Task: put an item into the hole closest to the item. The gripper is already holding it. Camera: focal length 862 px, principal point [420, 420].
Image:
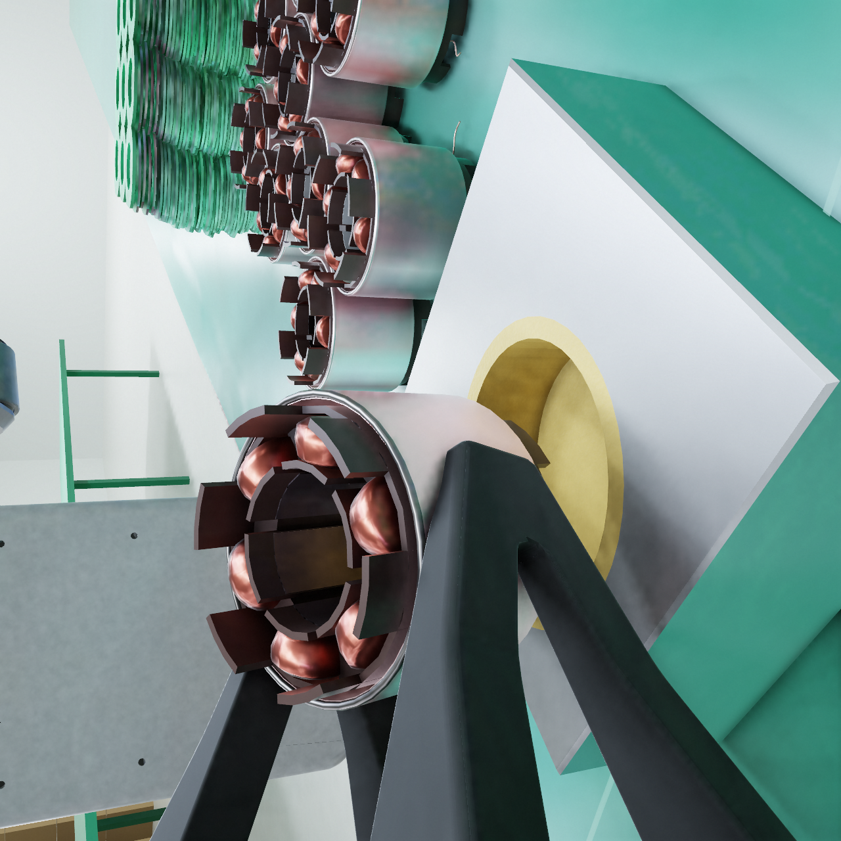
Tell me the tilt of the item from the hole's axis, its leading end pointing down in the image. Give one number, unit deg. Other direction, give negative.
-1
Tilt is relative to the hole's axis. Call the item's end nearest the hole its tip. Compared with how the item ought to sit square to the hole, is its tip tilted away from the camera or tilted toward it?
Away from the camera
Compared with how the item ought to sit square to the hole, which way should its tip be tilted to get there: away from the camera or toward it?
Toward it
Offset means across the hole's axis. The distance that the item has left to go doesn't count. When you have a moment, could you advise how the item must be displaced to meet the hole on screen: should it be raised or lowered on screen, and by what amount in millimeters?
Raised, 9.3 mm
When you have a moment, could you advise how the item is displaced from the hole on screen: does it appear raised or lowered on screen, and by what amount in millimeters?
Lowered, 9.3 mm
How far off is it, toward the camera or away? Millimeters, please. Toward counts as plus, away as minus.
+4.2 mm
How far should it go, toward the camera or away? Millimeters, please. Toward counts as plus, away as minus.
-4.2 mm
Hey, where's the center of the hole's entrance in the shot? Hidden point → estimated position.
[528, 471]
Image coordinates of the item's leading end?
[471, 528]
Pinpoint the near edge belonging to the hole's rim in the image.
[607, 463]
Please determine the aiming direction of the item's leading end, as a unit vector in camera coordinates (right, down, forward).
[0.71, 0.01, 0.71]
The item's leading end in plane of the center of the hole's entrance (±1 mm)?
no
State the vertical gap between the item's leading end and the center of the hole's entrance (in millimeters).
14.5 mm
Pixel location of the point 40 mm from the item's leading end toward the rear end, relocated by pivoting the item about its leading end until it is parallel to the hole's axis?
[235, 544]
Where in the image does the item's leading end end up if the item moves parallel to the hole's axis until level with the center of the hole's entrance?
[544, 523]
